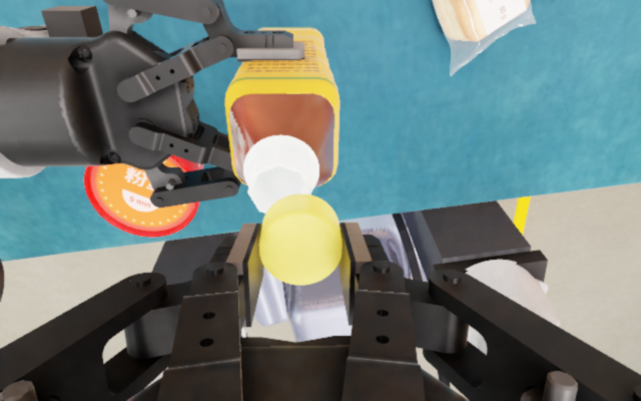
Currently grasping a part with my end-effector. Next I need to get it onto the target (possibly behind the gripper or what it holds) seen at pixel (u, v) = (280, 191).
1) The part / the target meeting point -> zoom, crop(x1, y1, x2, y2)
crop(190, 120, 360, 290)
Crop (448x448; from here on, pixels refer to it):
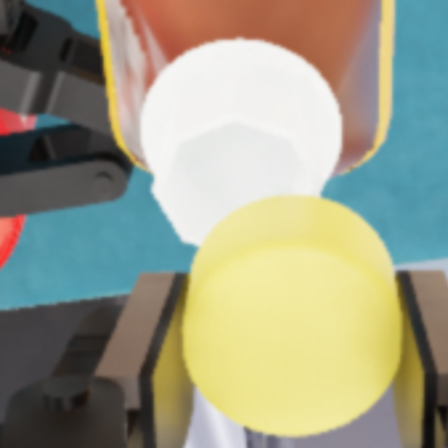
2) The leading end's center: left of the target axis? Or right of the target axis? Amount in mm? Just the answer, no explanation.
right, 9 mm
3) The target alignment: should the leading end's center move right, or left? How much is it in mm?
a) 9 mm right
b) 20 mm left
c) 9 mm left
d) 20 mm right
c
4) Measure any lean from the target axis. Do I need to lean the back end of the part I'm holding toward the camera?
No.
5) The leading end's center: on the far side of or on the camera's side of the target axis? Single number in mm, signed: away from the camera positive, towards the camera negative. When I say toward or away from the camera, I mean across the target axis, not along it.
13
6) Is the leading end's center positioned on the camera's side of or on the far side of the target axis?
far side
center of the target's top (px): [238, 188]
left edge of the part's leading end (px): [189, 286]
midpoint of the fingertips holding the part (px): [294, 351]
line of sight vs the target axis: 31°
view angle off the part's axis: 26°
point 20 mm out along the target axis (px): [232, 264]
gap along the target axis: 8 mm
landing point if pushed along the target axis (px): [292, 259]
